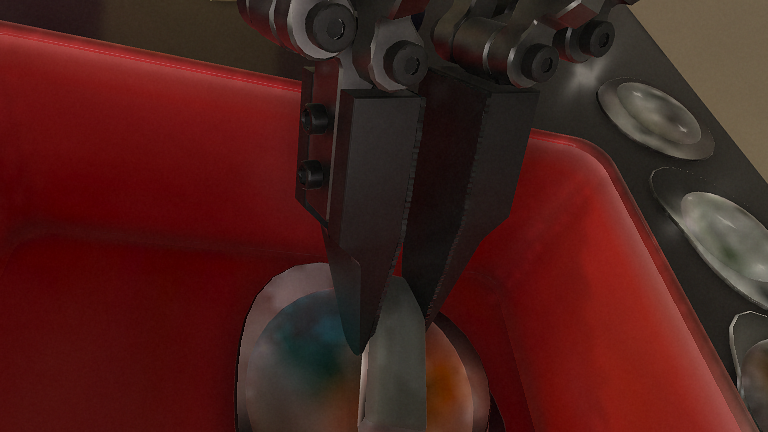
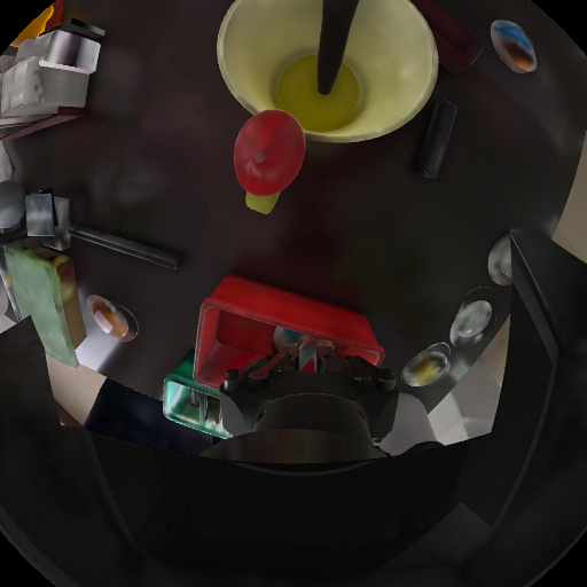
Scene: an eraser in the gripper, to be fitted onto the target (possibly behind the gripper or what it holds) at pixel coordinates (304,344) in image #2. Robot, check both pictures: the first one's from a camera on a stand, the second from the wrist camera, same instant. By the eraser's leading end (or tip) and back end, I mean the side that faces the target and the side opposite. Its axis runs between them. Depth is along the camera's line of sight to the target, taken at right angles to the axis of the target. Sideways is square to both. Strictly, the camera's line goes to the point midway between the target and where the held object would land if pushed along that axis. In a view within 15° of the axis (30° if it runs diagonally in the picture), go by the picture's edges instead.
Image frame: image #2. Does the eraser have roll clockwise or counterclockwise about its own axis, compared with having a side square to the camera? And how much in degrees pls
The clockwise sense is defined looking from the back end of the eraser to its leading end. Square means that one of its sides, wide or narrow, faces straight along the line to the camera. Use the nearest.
clockwise, 26.5°
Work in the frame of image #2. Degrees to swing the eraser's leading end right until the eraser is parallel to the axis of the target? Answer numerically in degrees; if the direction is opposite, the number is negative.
-0.7
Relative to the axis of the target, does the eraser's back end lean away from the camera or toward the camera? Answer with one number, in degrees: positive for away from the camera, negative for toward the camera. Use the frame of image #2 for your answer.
+1.2
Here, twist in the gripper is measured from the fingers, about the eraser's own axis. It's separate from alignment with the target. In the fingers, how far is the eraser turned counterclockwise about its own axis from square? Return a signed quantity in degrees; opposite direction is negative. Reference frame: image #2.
-27.1
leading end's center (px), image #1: [387, 361]
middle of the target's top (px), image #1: [375, 378]
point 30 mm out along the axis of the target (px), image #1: [421, 310]
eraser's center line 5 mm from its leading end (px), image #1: [394, 351]
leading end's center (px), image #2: [304, 350]
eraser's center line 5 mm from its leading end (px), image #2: [304, 354]
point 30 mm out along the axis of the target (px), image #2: [304, 366]
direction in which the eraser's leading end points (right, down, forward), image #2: [0.05, -0.51, 0.86]
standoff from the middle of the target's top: 8.8 mm
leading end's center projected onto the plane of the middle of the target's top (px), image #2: [304, 344]
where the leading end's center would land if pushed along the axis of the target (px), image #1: [375, 379]
